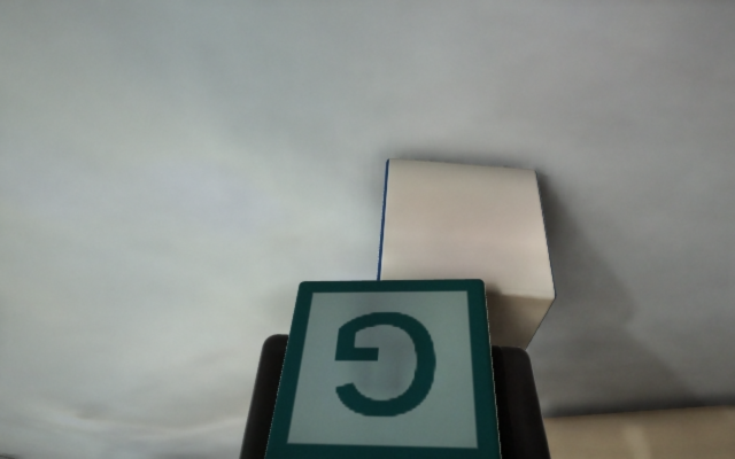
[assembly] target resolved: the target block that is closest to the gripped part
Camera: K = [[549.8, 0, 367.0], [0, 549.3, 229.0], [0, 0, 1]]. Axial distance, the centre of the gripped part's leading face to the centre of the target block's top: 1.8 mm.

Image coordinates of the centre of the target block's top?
(453, 333)
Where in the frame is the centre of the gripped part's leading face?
(396, 329)
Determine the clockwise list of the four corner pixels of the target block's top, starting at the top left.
(375, 282), (560, 297), (514, 373), (369, 361)
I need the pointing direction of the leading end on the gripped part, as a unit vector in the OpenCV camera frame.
[0.07, -0.73, 0.68]
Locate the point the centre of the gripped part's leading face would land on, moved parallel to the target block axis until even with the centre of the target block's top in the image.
(396, 320)
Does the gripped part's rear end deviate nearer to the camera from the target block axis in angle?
yes
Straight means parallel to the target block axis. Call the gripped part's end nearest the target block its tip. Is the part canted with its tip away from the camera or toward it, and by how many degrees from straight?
Tip away from the camera, 5°
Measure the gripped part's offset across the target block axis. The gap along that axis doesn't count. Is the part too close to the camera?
Yes.
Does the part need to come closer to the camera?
No.
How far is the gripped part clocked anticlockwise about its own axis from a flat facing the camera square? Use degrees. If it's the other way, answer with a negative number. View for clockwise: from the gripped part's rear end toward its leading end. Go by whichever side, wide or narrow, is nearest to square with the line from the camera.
6
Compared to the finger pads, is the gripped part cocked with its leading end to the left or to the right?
right
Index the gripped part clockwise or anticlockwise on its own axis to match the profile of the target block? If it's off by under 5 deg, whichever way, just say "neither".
clockwise
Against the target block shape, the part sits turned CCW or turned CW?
CCW
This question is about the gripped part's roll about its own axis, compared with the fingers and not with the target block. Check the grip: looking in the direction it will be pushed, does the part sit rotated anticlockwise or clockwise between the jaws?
It sits rotated anticlockwise between the jaws.
